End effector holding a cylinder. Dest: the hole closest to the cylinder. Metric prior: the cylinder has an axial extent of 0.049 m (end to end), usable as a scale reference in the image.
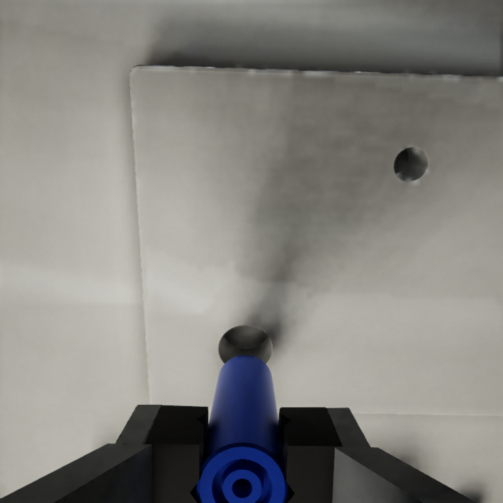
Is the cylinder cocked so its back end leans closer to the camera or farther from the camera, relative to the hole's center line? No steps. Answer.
closer
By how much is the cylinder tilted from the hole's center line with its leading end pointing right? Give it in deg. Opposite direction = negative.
0
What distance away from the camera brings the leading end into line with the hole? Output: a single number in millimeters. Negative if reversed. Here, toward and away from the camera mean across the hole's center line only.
-5
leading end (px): (245, 381)
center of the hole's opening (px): (245, 349)
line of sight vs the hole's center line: 32 degrees
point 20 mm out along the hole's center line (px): (244, 389)
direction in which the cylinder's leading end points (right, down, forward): [-0.01, -0.07, 1.00]
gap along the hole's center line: 10 mm
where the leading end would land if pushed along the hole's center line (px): (245, 361)
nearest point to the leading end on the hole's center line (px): (245, 368)
